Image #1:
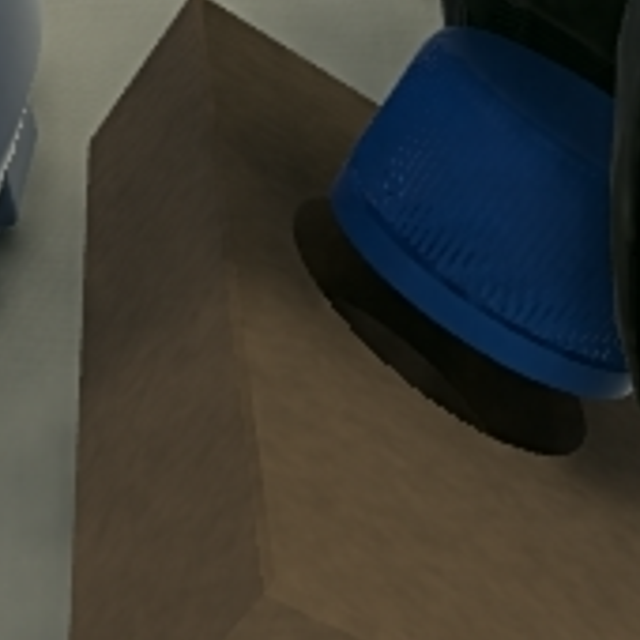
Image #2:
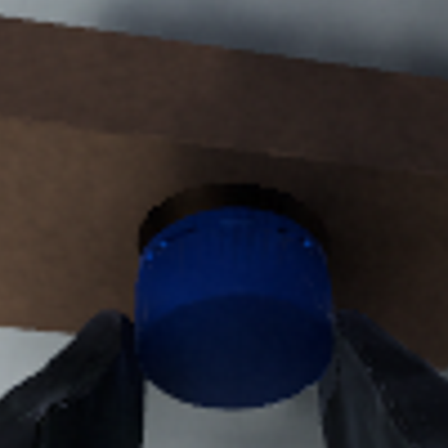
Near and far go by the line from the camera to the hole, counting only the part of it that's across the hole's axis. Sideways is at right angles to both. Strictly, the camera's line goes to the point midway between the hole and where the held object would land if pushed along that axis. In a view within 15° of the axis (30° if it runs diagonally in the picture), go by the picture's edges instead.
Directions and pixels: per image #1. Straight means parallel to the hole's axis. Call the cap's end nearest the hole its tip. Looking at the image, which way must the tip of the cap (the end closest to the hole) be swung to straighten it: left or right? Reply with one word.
left

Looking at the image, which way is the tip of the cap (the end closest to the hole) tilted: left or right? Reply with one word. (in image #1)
right

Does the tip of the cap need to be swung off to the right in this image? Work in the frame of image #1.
No.
